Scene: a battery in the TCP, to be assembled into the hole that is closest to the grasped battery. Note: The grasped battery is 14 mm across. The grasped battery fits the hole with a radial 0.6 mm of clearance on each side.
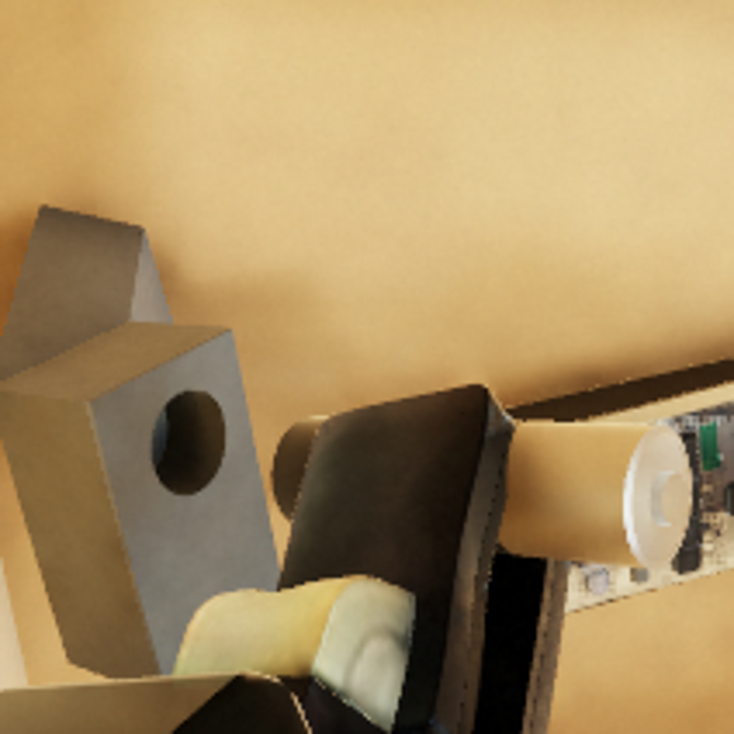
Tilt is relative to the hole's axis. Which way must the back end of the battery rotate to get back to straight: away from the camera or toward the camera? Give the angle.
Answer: Away from the camera, 8°
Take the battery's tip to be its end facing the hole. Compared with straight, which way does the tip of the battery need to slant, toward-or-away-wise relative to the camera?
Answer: Toward the camera
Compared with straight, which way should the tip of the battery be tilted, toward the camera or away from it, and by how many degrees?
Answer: Toward the camera, 8°
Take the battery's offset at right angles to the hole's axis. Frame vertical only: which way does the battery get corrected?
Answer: Toward the top
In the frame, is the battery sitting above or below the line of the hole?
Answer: Below
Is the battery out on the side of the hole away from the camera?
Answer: No
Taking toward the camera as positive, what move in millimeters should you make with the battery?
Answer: -6.3 mm
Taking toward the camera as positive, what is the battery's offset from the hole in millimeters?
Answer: 6.3 mm
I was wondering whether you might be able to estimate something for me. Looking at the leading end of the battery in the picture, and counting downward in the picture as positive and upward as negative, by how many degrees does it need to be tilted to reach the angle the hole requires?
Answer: -4°
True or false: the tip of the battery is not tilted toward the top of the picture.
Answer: True
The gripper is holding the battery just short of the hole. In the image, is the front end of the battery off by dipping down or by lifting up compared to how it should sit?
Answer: down
